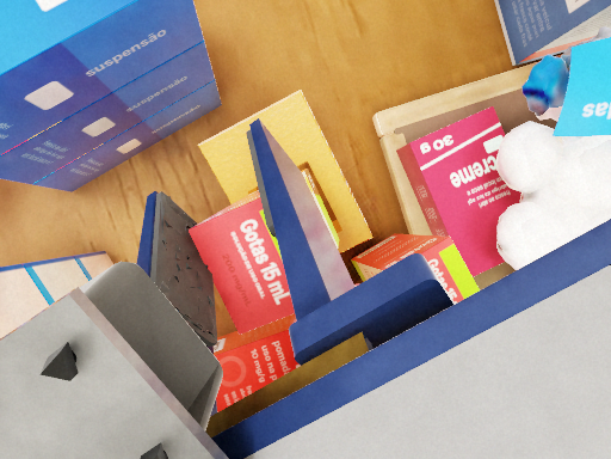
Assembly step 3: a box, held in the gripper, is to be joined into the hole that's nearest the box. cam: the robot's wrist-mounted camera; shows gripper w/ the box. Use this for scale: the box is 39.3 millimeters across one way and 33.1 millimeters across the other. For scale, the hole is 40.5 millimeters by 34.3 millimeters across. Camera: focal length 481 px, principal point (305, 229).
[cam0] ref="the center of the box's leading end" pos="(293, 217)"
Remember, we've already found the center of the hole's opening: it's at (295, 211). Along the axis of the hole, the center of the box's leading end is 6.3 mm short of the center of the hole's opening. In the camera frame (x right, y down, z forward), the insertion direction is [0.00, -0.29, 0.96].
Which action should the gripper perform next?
Tilt the box's rear end 6 deg right and 5 deg down in the image, pivoting on its leading end. Twist it 3 deg counterclockwise, as seen from its rear end. Move the box 0.8 mm right and 1.5 mm up in the image. Then guide it straight in.
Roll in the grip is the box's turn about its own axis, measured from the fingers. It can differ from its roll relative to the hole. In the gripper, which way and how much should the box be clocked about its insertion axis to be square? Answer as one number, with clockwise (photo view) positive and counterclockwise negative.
-9°
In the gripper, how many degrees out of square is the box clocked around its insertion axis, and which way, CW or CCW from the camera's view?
9° CW
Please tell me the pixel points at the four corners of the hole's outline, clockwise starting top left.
(247, 191), (307, 160), (343, 230), (284, 258)
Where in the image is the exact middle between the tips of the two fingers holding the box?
(226, 186)
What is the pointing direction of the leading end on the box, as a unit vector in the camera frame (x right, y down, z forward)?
[0.11, -0.20, 0.97]
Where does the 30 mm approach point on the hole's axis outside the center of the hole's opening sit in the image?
(294, 227)
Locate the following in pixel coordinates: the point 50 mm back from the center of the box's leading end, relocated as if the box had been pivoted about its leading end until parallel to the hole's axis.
(290, 250)
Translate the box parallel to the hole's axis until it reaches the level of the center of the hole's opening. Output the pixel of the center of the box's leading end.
(294, 214)
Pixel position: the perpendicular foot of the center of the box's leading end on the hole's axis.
(295, 214)
